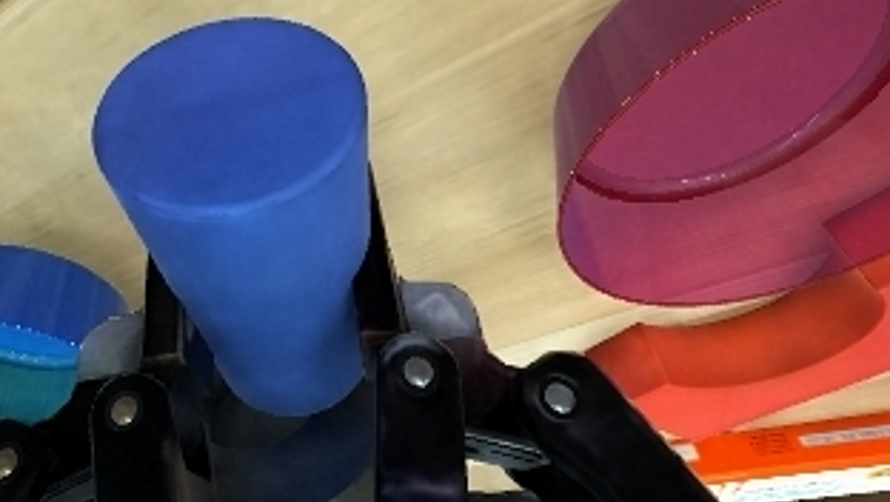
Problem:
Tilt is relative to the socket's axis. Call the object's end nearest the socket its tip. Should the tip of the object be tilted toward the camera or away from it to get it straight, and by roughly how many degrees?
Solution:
Toward the camera, 7°
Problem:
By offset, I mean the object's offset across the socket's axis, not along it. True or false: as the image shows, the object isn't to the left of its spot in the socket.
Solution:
True
